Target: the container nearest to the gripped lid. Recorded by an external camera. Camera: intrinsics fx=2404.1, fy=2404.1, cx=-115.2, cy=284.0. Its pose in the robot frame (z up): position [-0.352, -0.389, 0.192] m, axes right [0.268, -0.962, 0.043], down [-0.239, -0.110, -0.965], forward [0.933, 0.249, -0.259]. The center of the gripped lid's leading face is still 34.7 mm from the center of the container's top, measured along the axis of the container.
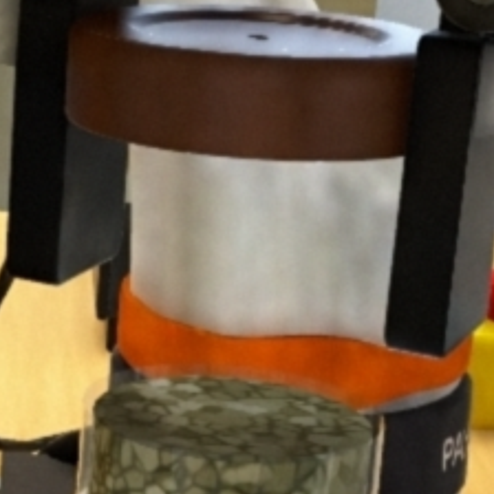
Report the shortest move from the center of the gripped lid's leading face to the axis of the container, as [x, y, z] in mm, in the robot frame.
[-2.1, -0.7, 0.0]
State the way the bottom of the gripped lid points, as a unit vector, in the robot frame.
[-0.01, -0.01, -1.00]
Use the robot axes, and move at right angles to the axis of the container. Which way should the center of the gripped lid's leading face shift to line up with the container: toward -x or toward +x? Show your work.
Move to the right ≈ 0.4 mm, along [0.11, -0.99, 0.00]
Move further from the camera ≈ -2.2 mm, along [0.99, 0.11, 0.00]
x: 0.4 × 0.11 + -2.2 × 0.99 = -2.1 mm
So: -x
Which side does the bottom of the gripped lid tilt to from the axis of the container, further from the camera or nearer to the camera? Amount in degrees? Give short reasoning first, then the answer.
If it were straight, the gripped lid would be seen about 79° from end-on
It's seen about 80° from end-on
Its upper end leans 80 - 79 = 1° further from the camera, so its bottom points nearer to the camera
So: Nearer, 1°
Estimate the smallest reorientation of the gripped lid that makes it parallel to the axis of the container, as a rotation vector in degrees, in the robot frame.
[0, -1, 0]
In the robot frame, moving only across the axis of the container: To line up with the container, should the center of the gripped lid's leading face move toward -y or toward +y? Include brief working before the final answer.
Move to the right ≈ 0.4 mm, along [0.11, -0.99, 0.00]
Move further from the camera ≈ -2.2 mm, along [0.99, 0.11, 0.00]
y: 0.4 × -0.99 + -2.2 × 0.11 = -0.6 mm
So: -y
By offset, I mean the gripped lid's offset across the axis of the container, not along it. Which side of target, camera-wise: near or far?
Far.
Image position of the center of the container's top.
(231, 406)
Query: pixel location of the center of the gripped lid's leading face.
(252, 126)
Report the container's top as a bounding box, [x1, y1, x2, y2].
[83, 363, 384, 455]
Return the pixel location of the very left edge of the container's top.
(81, 393)
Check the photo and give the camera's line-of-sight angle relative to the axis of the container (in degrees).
73°
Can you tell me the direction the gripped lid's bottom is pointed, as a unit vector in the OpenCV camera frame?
[-0.04, 0.97, 0.24]
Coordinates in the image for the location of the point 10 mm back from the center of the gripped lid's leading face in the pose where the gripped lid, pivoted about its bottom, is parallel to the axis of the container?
(259, 43)
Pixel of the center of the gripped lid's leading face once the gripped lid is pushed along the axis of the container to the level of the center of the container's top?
(229, 401)
